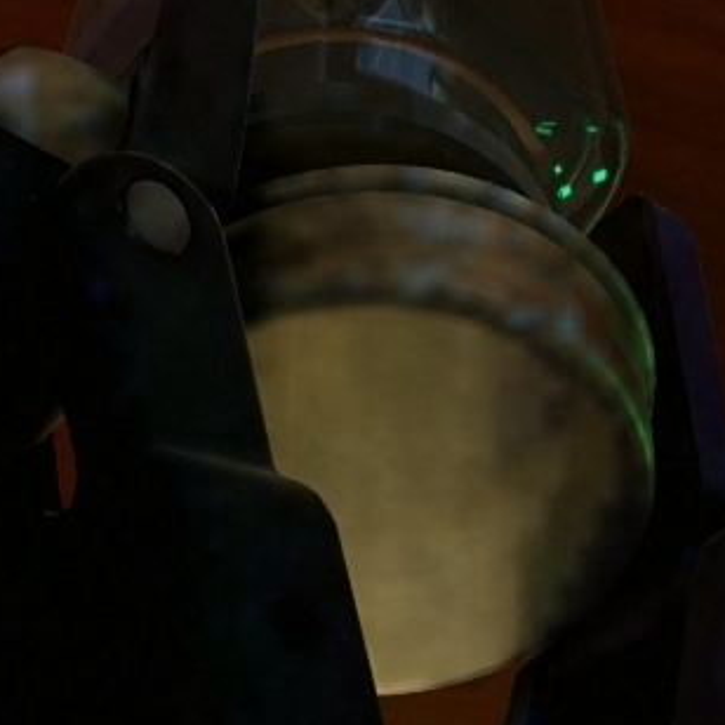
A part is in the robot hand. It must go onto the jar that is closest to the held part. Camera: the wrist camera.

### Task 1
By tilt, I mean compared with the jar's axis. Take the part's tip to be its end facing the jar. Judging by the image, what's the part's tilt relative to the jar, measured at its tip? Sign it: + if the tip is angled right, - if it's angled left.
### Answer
2.8°
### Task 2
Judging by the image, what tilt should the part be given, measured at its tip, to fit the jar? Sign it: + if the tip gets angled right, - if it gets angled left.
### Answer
-2.8°
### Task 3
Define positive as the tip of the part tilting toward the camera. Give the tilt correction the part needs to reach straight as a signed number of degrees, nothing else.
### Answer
-4.8
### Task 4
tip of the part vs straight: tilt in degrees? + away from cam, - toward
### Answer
-4.8°
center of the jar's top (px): x=322, y=345
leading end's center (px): x=370, y=399
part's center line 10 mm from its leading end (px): x=371, y=495
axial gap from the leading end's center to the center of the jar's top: 4.9 mm
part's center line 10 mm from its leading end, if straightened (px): x=377, y=487
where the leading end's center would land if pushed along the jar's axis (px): x=367, y=359
